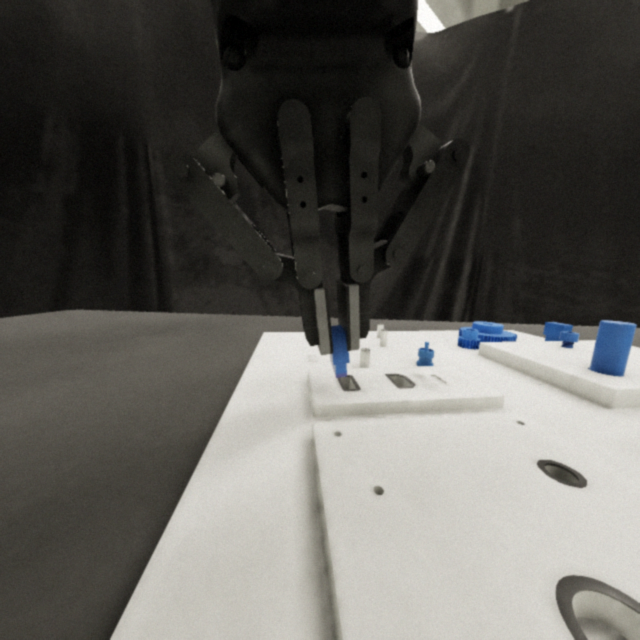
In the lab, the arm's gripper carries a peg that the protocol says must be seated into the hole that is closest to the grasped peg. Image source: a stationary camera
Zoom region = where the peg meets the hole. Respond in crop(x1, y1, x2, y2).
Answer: crop(270, 330, 390, 450)
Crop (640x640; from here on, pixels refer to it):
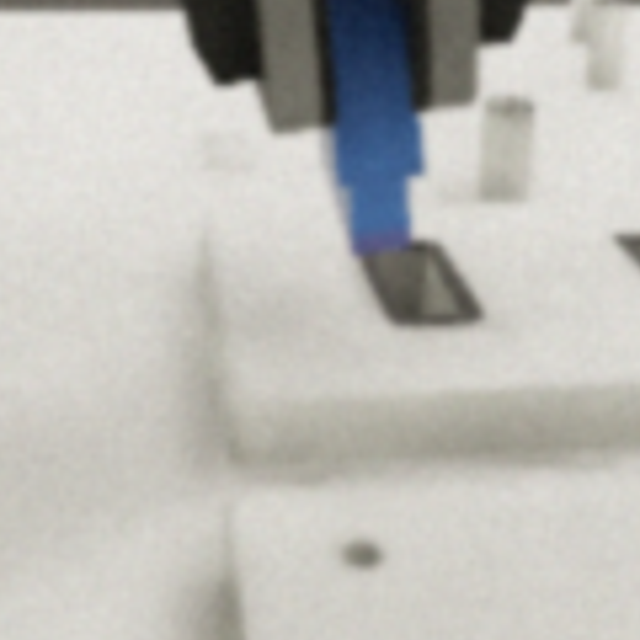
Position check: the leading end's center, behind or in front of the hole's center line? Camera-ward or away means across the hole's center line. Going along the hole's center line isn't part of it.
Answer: in front
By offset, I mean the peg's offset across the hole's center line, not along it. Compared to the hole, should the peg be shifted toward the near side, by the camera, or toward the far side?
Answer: Toward the far side, 10 mm.
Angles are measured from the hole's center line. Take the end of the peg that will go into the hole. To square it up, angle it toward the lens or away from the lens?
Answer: Toward the lens
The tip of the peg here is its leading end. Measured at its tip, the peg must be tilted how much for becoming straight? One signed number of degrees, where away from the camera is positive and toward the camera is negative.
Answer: -15°
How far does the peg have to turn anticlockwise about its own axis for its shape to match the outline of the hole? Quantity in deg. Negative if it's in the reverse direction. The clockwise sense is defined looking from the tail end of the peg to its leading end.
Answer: -1
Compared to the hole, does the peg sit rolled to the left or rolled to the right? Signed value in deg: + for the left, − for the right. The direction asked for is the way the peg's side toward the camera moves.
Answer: -1
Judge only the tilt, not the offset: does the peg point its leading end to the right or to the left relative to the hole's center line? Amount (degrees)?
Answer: 4° right
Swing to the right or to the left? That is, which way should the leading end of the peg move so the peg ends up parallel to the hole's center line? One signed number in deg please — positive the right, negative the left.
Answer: -4
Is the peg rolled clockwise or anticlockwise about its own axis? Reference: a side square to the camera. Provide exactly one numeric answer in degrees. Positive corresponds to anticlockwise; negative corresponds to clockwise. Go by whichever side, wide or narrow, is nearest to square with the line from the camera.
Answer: 11
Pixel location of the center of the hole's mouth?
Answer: (416, 279)
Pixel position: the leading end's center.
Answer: (363, 203)
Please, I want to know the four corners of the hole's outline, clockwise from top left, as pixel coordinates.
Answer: (370, 248), (426, 246), (466, 314), (403, 316)
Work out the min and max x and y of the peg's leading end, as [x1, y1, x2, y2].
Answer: [321, 155, 411, 256]
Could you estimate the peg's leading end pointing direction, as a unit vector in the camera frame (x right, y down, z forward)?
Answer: [0.08, 0.91, 0.41]
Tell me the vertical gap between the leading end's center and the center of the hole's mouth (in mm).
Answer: 14
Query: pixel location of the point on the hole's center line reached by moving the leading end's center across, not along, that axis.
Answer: (420, 174)
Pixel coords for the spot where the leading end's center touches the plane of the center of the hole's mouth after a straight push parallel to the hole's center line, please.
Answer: (360, 314)
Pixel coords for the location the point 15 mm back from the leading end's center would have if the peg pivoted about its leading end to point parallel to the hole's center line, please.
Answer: (368, 76)
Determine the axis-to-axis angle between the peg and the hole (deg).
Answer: 15
